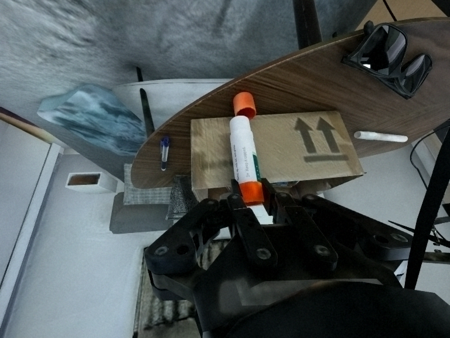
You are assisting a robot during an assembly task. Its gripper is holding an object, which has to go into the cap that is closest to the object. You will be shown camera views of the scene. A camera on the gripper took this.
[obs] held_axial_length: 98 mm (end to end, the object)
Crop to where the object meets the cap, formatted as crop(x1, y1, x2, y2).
crop(190, 90, 290, 190)
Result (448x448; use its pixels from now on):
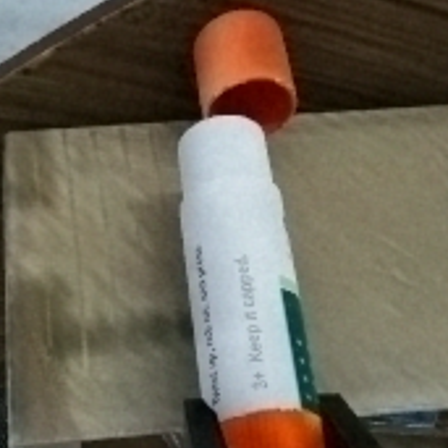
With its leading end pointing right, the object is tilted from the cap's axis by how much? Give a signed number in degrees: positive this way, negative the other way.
1
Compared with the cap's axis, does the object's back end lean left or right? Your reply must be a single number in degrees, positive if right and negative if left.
-1
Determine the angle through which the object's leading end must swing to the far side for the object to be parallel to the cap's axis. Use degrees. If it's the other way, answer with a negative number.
-1
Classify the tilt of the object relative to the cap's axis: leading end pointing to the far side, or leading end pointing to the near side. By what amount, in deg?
Far side, 1 deg
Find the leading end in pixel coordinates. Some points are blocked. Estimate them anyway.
[221, 145]
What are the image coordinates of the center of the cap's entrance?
[249, 111]
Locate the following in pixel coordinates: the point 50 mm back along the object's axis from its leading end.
[245, 310]
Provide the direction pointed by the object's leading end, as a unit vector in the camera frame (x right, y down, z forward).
[-0.09, -0.92, 0.38]
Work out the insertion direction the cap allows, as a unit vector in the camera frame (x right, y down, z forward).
[-0.11, -0.92, 0.37]
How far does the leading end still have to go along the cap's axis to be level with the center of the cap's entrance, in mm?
12 mm
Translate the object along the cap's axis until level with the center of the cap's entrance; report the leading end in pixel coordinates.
[215, 110]
